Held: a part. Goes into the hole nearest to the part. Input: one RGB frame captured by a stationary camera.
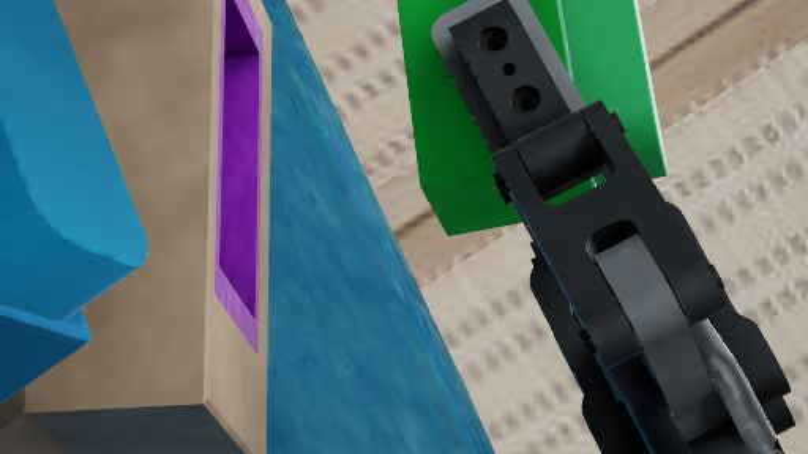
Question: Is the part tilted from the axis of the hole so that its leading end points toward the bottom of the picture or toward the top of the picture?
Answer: down
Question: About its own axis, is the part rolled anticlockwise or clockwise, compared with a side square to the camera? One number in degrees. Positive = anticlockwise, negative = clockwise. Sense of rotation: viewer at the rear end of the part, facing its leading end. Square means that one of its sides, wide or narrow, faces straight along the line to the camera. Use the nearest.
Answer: -26
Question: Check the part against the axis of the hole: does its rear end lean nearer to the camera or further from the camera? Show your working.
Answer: If it were straight, the part would be seen about 84° from end-on
It's seen about 82° from end-on
Its rear end leans 84 - 82 = 2° nearer to the camera, so its leading end points further from the camera
Answer: nearer
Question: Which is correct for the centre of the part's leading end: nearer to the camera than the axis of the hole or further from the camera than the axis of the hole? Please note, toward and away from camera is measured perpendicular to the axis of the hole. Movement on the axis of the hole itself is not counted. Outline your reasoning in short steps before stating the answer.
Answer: Leading end at (418, 89), hole at (240, 153)
Gap along the axis ≈ 39.1 mm
Pushed straight in, it lands at (249, 101)
Its miss has a component of 12.1 px further from the camera
Scale that way ≈ 0.89 px/mm
Offset = 12.1 / 0.89 = 13.6 mm
Answer: further
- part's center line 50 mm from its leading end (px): (637, 45)
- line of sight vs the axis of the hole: 78 deg
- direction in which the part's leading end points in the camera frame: [-0.97, 0.18, 0.16]
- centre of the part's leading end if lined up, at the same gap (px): (415, 141)
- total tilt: 7 deg
